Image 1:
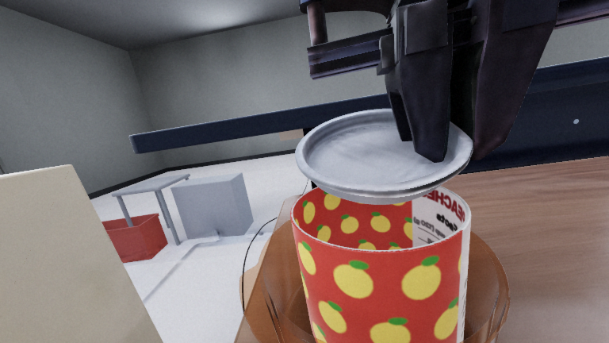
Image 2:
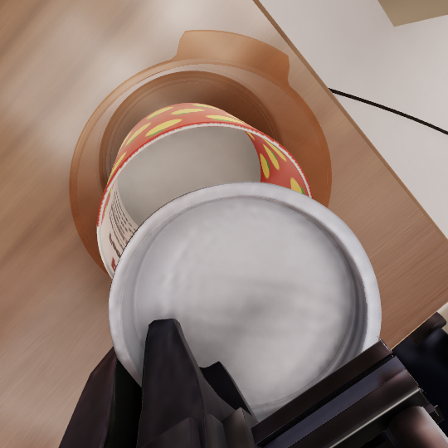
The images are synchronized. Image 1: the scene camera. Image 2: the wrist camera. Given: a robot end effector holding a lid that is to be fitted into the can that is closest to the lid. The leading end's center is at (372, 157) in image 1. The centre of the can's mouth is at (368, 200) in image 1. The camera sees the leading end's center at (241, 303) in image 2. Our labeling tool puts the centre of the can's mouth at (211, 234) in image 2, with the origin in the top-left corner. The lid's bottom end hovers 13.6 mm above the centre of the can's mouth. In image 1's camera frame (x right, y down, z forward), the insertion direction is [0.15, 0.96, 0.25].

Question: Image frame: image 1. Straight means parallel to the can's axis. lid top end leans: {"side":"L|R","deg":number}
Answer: {"side":"R","deg":2}
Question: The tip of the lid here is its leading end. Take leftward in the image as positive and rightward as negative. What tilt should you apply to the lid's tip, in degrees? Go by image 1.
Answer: -2°
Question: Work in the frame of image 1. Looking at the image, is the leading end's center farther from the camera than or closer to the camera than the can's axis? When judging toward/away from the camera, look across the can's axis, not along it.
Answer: farther
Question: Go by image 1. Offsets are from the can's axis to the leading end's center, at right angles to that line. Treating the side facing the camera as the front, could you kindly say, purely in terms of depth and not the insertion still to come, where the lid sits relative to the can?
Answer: Behind it
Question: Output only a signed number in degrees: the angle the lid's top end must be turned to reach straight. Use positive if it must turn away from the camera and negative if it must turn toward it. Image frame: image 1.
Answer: 19
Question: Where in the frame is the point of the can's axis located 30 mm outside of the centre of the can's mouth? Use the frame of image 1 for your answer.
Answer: (362, 122)
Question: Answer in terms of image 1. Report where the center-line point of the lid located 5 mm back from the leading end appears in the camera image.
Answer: (371, 147)
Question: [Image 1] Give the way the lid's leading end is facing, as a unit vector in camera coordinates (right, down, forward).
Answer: [0.21, 0.81, 0.55]
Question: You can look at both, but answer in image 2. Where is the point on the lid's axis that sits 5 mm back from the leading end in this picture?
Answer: (242, 310)
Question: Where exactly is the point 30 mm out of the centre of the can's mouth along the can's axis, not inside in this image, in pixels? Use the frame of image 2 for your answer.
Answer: (234, 294)
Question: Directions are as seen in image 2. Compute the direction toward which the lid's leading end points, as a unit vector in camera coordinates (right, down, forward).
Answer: [0.01, -0.14, 0.99]
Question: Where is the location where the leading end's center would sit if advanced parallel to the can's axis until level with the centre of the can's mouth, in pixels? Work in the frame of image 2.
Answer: (231, 277)
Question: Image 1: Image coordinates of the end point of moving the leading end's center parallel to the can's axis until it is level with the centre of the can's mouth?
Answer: (374, 186)
